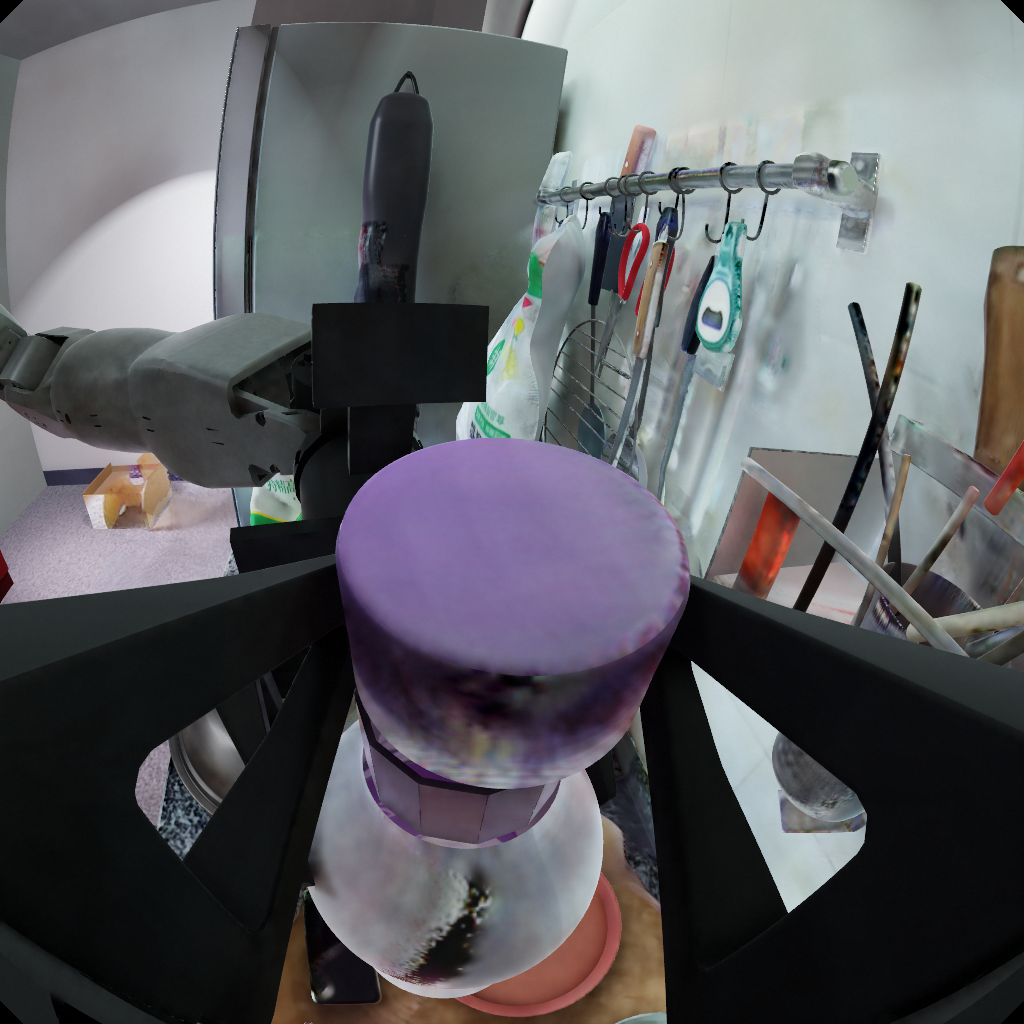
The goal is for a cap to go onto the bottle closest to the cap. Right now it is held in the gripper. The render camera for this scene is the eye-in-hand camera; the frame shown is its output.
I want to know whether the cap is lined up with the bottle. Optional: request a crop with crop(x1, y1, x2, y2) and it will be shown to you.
crop(250, 420, 750, 920)
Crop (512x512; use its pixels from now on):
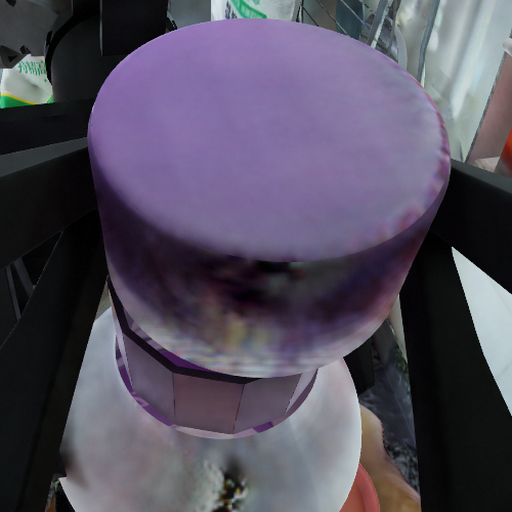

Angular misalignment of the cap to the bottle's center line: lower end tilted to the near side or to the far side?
far side

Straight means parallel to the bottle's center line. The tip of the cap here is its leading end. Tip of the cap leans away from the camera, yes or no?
Yes

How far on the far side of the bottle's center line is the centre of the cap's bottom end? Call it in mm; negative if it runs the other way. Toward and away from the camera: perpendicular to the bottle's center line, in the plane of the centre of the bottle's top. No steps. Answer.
0.0

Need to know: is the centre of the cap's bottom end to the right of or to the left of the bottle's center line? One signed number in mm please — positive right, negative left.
4.2

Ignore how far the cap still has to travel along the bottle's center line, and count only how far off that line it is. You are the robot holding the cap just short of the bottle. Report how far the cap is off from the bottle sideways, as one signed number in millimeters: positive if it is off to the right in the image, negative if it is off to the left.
+4.2 mm

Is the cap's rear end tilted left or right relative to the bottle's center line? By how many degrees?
1 degree left

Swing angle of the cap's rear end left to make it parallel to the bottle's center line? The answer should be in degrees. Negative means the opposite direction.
-1
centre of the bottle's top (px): x=226, y=278
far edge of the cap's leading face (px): x=268, y=136
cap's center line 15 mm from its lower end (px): x=265, y=175
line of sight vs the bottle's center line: 37 degrees
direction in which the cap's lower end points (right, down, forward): [-0.09, 0.79, 0.61]
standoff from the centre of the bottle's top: 12.3 mm
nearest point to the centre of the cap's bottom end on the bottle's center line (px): x=232, y=233
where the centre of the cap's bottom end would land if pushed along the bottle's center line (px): x=249, y=281
